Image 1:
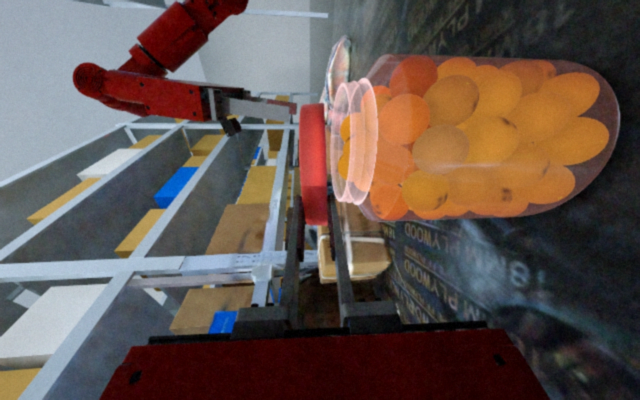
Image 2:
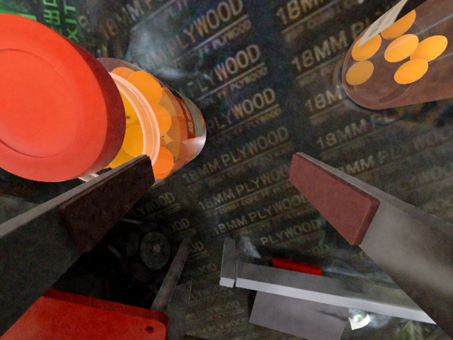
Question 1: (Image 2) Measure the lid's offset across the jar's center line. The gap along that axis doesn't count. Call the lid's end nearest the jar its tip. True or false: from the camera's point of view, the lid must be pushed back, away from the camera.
False

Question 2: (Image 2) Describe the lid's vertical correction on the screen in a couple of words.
Move it down

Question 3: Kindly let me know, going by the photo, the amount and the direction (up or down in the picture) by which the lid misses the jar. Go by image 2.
Up, 18.7 mm

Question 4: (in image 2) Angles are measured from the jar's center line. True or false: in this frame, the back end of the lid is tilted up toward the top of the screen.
True

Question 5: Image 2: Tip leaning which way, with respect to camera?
Away from the camera.

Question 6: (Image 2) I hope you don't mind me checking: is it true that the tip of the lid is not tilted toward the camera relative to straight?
Yes
